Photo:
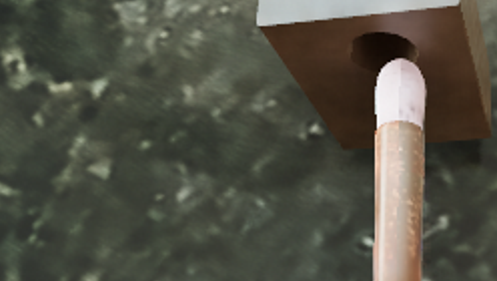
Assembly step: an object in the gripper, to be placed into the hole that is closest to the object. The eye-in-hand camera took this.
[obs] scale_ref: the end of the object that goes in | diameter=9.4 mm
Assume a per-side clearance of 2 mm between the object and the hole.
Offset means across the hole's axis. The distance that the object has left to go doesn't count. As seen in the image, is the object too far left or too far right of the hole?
Too far right

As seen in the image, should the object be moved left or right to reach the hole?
Left

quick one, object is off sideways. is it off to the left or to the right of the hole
to the right

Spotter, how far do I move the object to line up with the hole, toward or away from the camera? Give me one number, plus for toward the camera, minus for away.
+1.8 mm
